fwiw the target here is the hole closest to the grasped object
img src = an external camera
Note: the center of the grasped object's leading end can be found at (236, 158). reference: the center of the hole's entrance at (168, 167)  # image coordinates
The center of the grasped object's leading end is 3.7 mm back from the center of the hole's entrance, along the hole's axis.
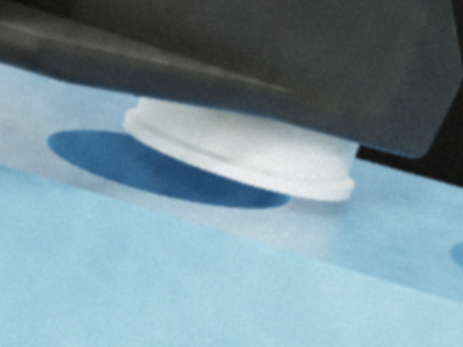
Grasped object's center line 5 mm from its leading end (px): (248, 123)
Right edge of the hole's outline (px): (290, 197)
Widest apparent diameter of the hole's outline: 251 px
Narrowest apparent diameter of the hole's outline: 54 px
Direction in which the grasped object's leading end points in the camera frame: [-0.28, 0.91, 0.30]
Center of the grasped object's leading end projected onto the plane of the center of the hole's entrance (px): (229, 184)
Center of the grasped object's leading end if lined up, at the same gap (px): (175, 141)
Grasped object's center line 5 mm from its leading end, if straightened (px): (245, 122)

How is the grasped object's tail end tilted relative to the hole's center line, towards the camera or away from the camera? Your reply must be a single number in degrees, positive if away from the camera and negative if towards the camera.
2

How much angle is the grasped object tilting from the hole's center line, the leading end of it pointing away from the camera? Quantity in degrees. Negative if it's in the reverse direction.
-2

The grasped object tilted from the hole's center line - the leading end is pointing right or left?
Left

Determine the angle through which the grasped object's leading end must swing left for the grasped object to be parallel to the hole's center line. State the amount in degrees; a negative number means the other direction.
-4
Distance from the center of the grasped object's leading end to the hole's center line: 8.7 mm
